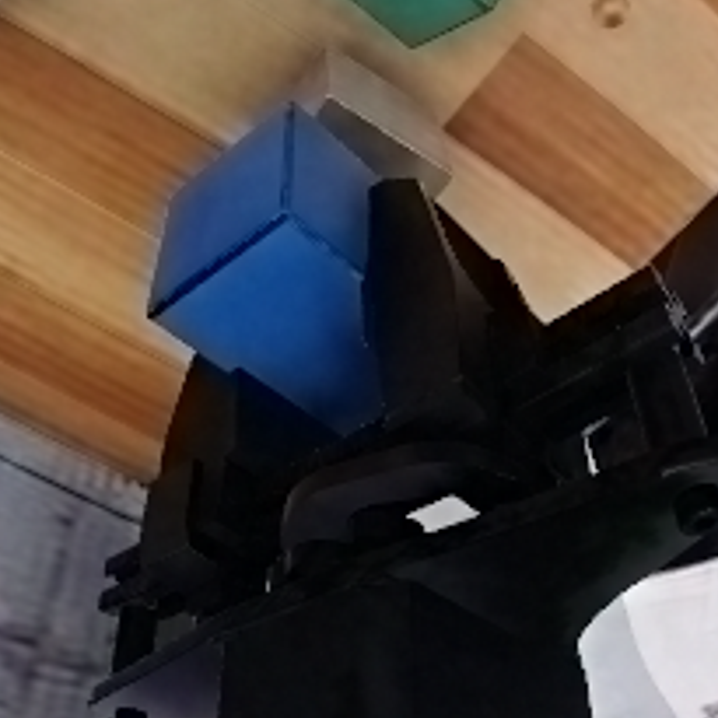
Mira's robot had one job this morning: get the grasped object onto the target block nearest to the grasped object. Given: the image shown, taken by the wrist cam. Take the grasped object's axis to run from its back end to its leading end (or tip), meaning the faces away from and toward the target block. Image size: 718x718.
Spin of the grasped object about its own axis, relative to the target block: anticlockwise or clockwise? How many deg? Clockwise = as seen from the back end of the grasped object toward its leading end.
Clockwise, 13°

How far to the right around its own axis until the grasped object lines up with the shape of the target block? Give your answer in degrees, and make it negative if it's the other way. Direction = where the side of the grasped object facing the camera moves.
-13

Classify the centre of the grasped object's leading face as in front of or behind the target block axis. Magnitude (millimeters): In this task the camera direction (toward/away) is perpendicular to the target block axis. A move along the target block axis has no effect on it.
Behind, 2 mm

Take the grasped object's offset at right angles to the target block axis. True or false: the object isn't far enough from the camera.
False

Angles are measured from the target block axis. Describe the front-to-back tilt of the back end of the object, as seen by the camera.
Leaning away from the camera

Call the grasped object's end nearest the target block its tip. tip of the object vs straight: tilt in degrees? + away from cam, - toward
-9°
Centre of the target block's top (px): (348, 194)
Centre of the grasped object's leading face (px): (351, 252)
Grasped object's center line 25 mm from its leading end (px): (355, 359)
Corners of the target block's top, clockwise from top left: (327, 92), (458, 177), (366, 284), (239, 211)
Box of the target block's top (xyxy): [239, 92, 458, 284]
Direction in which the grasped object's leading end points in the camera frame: [0.04, -0.70, 0.71]
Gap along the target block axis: 18 mm
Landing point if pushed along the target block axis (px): (349, 201)
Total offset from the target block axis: 2 mm
